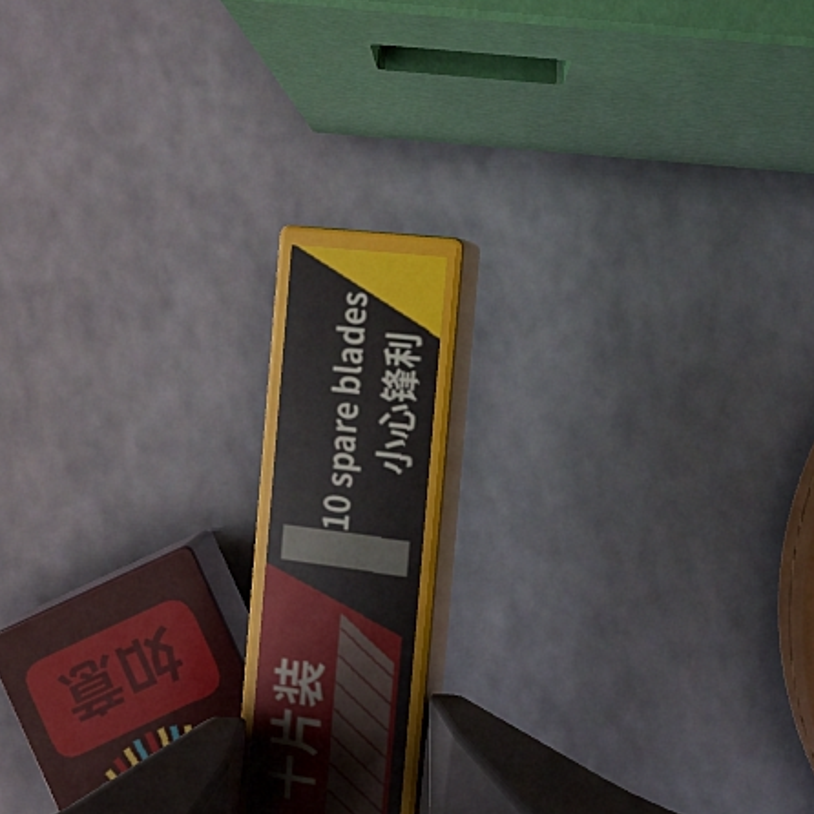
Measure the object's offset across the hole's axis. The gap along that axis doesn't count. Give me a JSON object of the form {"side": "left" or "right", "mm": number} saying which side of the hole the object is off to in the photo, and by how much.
{"side": "left", "mm": 6.0}
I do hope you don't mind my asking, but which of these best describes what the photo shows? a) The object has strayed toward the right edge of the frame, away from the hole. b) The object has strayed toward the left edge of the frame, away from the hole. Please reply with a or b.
b
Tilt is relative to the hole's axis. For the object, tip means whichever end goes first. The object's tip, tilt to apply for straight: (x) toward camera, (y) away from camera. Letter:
y
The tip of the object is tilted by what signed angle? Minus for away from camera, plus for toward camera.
+4°
